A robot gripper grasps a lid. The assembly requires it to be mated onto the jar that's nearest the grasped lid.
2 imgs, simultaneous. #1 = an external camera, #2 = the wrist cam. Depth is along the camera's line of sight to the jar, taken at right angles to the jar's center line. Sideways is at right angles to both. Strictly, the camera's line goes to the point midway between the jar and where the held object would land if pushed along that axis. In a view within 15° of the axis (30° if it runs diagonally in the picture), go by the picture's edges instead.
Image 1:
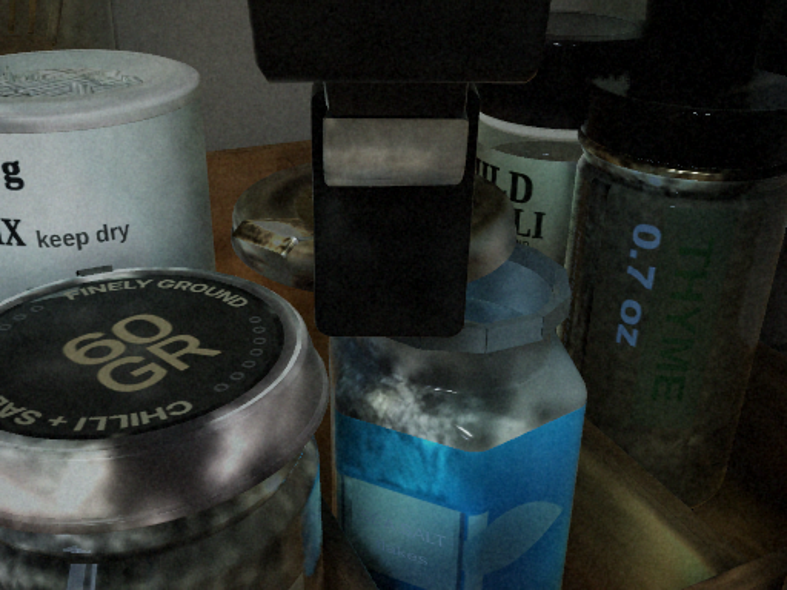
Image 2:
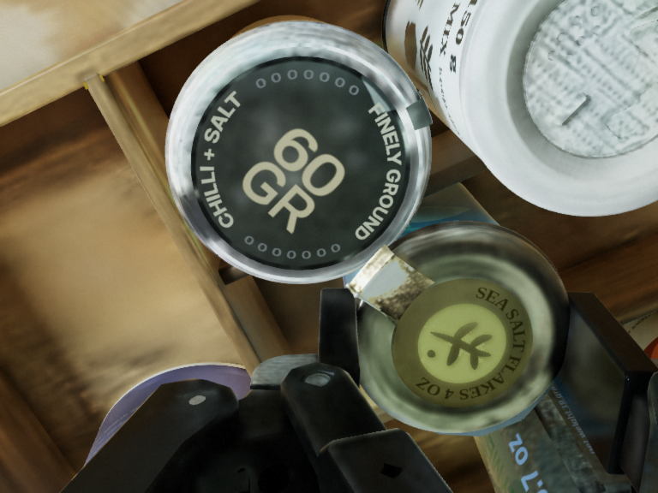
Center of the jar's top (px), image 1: (457, 274)
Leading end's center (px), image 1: (374, 233)
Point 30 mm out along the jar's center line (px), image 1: (465, 118)
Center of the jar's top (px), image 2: (473, 362)
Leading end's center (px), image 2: (455, 326)
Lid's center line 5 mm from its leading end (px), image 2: (460, 336)
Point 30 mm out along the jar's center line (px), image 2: (508, 434)
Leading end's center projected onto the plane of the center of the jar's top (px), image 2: (445, 303)
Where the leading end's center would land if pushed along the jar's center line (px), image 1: (374, 292)

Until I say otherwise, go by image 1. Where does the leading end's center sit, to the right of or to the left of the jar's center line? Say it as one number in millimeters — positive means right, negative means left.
-15

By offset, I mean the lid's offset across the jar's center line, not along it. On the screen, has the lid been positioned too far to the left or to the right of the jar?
It has been positioned too far to the left.

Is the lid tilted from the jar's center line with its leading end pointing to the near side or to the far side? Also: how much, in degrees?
Far side, 0.8 degrees

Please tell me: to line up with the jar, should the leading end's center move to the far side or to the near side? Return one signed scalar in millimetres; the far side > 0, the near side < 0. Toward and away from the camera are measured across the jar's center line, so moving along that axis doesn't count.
+9

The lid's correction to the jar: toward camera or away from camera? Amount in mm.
Away from camera, 9 mm.

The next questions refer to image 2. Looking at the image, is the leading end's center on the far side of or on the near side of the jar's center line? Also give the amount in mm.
Near side, 18 mm

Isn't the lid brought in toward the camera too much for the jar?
Yes
